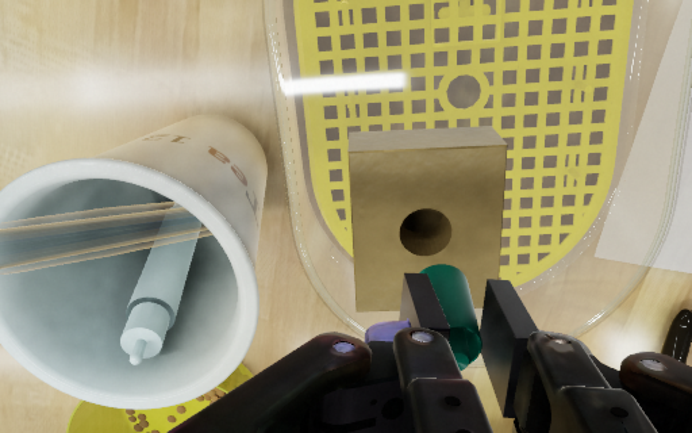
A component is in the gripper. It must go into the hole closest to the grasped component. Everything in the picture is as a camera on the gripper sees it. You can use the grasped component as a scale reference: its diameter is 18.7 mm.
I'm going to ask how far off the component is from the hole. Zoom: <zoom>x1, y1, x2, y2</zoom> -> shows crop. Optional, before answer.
<zoom>300, 170, 540, 410</zoom>
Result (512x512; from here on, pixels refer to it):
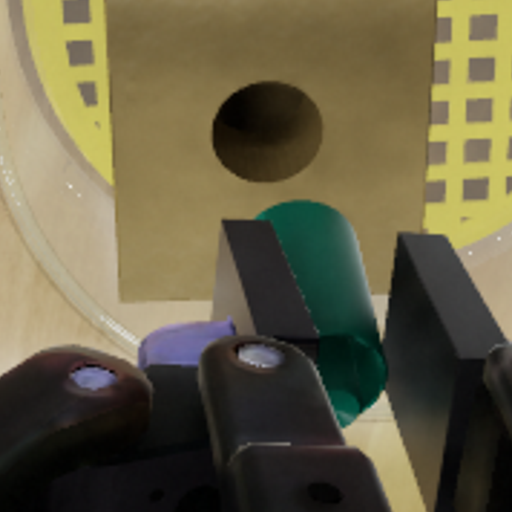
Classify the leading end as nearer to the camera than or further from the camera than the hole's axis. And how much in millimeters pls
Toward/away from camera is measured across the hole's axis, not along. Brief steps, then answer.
Leading end at [297, 250], hole at [267, 133]
Gap along the axis ≈ 28.4 mm
Pushed straight in, it lands at [276, 169]
Its miss has a component of 37.0 px further from the camera
Scale that way ≈ 5.08 px/mm
Offset = 37.0 / 5.08 = 7.3 mm
Answer: 7.3 mm further
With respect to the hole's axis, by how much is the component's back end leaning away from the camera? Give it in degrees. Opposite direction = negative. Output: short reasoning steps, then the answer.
If it were straight, the component would be seen about 31° from end-on
It's seen about 35° from end-on
Its back end leans 35 - 31 = 4° further from the camera, so its leading end points nearer to the camera
Answer: 4
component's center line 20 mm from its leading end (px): [315, 331]
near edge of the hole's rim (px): [254, 83]
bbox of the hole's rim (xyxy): [211, 81, 323, 183]
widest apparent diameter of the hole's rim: 112 px
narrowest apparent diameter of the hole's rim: 100 px
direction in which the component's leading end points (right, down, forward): [0.02, -0.46, 0.89]
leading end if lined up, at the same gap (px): [287, 211]
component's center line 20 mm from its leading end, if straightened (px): [315, 323]
